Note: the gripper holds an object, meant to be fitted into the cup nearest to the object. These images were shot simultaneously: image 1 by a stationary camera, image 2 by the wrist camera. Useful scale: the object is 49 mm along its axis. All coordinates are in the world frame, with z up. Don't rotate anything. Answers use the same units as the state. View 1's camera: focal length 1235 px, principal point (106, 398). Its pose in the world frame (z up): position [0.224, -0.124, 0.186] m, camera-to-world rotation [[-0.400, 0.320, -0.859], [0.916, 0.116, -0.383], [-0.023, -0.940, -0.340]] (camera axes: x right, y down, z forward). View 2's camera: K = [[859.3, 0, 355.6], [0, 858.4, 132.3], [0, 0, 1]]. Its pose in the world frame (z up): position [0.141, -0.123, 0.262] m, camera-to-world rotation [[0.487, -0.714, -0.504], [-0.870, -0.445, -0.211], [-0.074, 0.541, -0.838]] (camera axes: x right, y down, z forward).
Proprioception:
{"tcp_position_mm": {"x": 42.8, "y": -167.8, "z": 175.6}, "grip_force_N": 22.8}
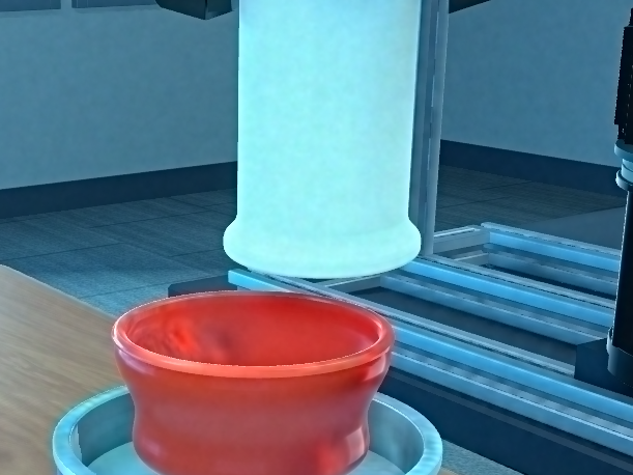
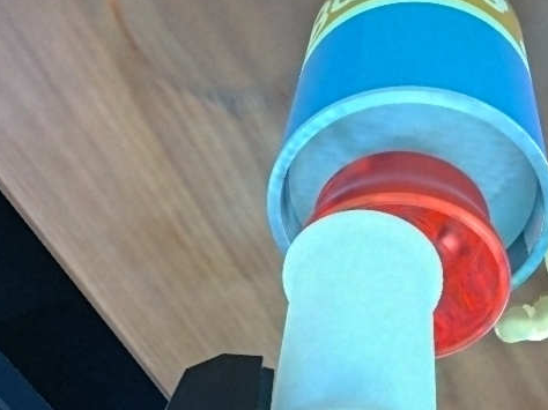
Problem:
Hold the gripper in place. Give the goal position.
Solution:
{"x": 42.8, "y": -167.8, "z": 175.6}
